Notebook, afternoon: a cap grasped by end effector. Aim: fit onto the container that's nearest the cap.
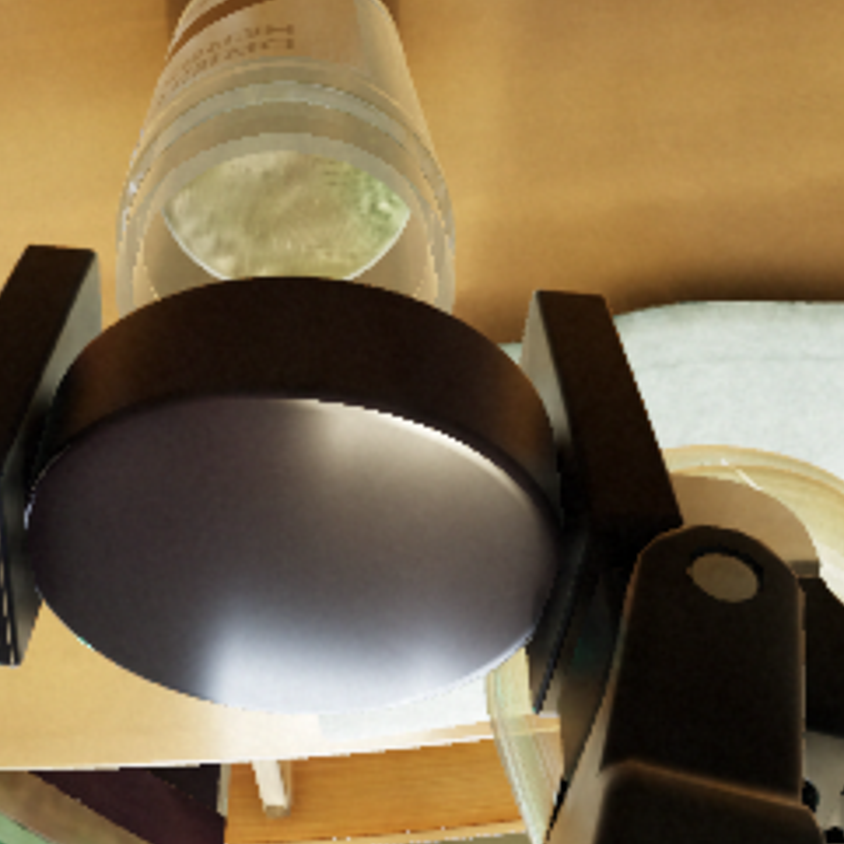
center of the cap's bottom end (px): (299,471)
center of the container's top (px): (284,293)
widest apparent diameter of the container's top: 341 px
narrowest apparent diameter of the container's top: 295 px
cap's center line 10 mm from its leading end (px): (290,564)
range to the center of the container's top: 12.9 cm
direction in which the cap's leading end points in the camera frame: [0.13, -0.62, 0.77]
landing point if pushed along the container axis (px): (298,284)
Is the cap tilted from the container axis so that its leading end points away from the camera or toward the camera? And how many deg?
toward, 11°
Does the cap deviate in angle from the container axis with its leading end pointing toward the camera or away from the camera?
toward
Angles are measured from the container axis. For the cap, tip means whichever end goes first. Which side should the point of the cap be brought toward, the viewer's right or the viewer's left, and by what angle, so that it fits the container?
The viewer's left, 4°
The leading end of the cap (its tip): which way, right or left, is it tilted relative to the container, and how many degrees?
Right, 4°
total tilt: 12°
